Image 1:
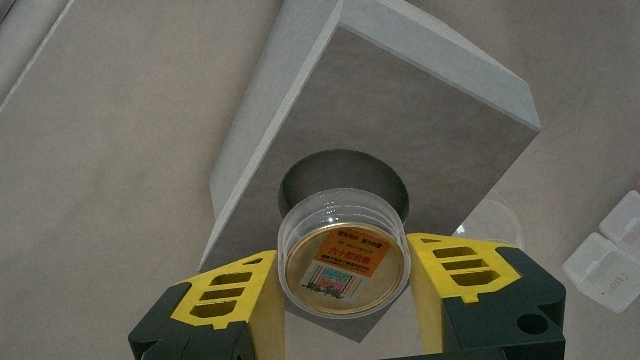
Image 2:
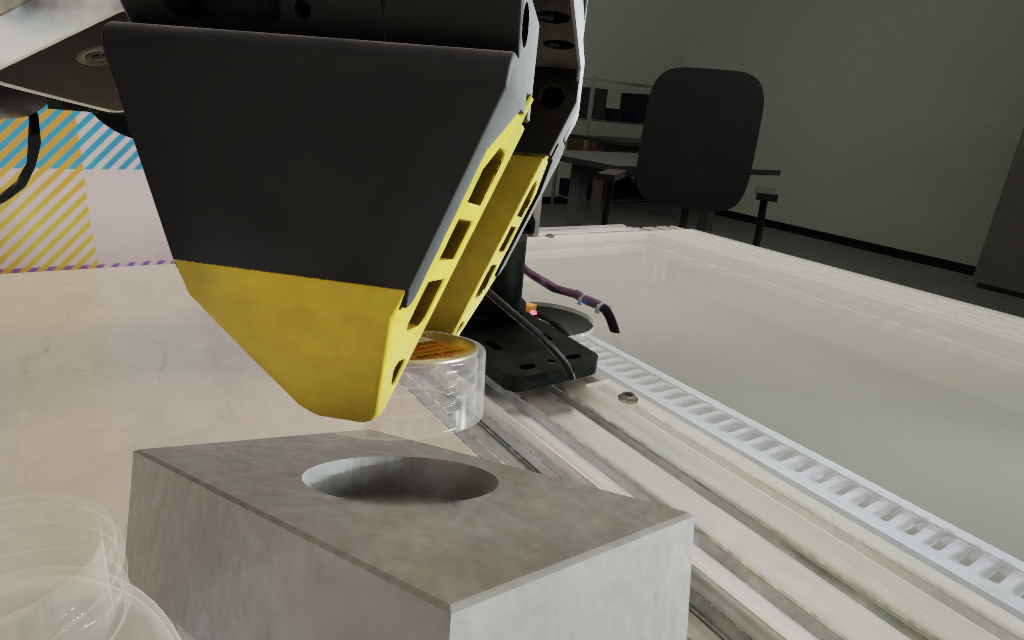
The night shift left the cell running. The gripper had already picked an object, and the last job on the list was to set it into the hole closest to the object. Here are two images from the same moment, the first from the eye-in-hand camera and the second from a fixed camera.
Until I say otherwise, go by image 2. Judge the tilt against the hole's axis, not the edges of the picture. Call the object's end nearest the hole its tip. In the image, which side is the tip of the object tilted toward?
Right

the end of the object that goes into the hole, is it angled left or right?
right

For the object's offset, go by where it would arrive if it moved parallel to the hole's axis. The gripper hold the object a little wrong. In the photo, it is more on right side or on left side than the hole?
Left side

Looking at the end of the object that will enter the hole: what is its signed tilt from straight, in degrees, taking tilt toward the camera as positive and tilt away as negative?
-9.6°

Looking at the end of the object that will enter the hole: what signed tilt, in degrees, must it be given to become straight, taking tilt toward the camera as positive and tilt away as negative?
9.6°

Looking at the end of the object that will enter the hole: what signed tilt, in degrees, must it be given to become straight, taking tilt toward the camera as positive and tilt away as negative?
9.6°
